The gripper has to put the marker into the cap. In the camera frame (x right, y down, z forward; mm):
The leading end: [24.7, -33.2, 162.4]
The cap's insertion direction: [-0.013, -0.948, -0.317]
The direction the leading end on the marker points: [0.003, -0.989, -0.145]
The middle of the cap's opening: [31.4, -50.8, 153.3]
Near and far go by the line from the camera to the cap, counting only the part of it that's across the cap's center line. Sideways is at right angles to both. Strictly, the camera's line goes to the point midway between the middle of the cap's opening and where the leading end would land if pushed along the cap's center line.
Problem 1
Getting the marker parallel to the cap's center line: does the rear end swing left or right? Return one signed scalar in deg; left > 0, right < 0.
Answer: +1

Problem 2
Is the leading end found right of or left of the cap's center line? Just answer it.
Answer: left

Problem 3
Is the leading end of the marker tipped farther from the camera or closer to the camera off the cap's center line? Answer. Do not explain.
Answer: farther

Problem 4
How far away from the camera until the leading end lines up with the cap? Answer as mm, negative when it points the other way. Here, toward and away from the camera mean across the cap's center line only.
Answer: -1.8
